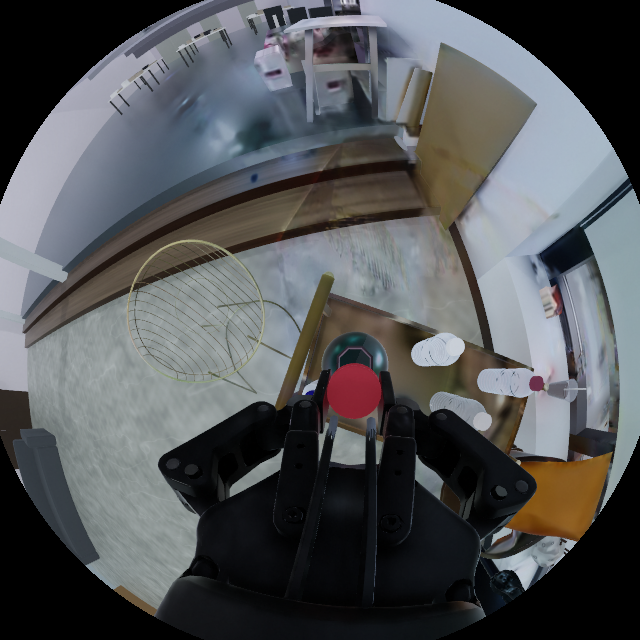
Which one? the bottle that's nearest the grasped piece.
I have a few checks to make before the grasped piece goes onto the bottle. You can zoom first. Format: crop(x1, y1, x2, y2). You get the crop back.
crop(270, 330, 400, 460)
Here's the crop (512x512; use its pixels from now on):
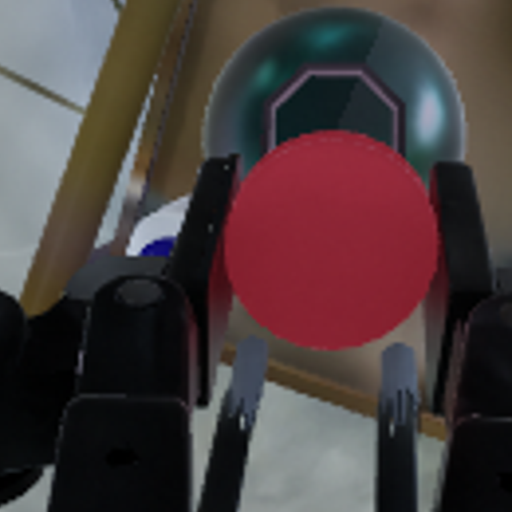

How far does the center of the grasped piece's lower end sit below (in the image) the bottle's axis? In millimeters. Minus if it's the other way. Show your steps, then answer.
Leading end at (331, 233), bottle at (334, 133)
Gap along the axis ≈ 7.6 mm
Pushed straight on, it lands at (332, 228)
Its miss has a component of 95.1 px toward the bottom of the picture
Scale that way ≈ 5.93 px/mm
Offset = 95.1 / 5.93 = 16.0 mm
So: +16.0

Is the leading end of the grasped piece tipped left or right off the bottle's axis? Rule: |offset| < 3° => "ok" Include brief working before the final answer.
Leading end at (331, 233)
20 mm back along its center line: (331, 246)
If it were straight, that would be at (329, 247)
The difference has a component of 1.4 px right
At about 7.26 px/mm, that's 1.4 / 7.26 = 0.2 mm
Its rear end leans asin(0.2 / 20) = 1° that way, so its leading end points left
So: ok
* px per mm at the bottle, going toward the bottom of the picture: 5.9
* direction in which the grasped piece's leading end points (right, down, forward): [0.15, 0.20, 0.97]
